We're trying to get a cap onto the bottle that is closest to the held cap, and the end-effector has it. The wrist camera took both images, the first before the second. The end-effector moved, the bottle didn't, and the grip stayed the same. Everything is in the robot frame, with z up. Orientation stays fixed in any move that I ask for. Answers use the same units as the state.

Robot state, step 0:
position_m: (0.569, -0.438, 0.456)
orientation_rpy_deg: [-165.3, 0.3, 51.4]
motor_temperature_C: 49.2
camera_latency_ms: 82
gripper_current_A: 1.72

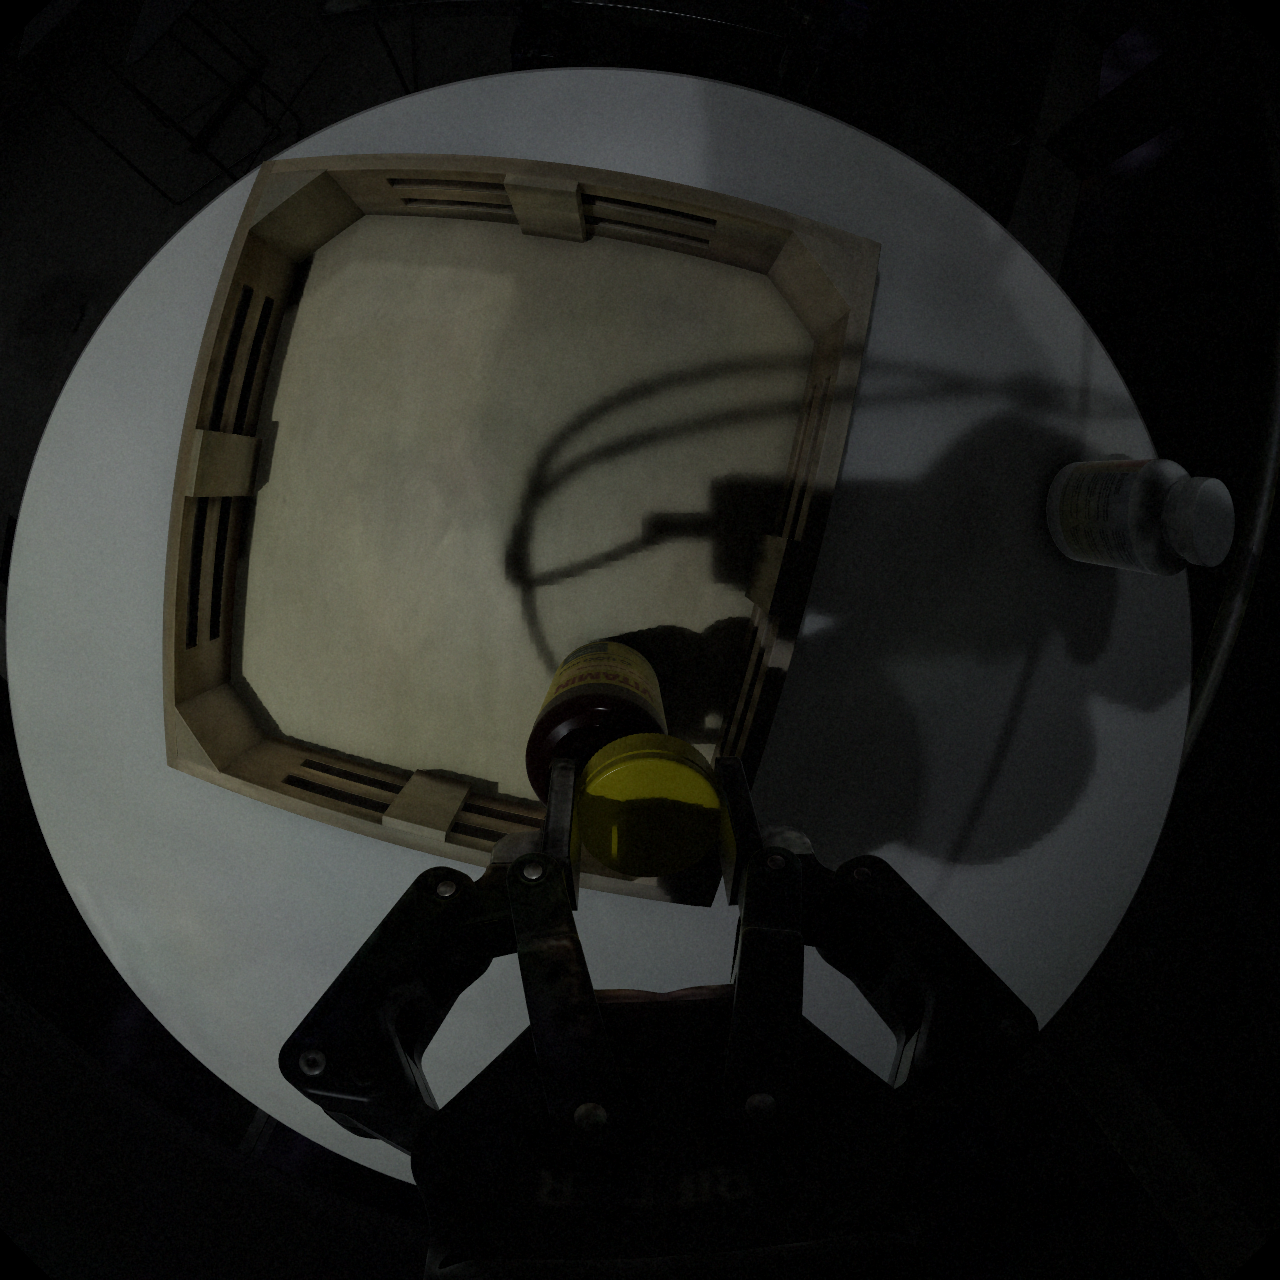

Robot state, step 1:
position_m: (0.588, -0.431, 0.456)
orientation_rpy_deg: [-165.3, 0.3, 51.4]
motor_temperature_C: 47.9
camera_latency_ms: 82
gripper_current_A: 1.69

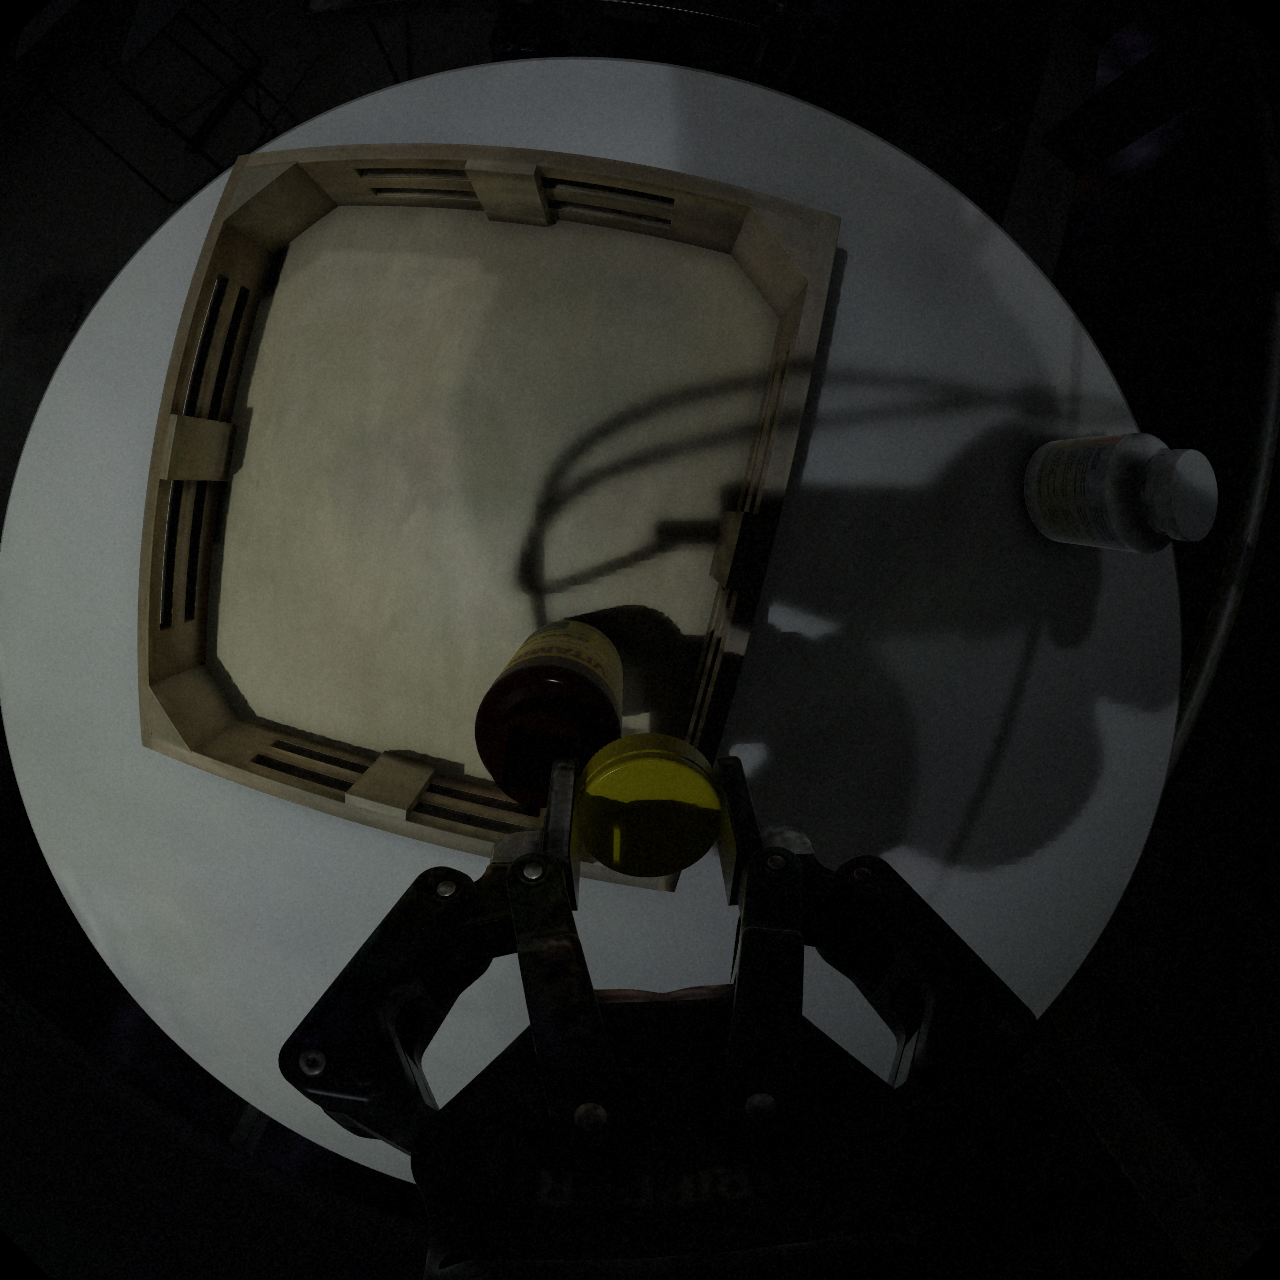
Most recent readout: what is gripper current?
1.69 A
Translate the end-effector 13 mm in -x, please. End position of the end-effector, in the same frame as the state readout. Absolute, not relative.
(0.575, -0.431, 0.456)
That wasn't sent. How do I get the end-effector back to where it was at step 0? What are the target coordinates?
(0.569, -0.438, 0.456)
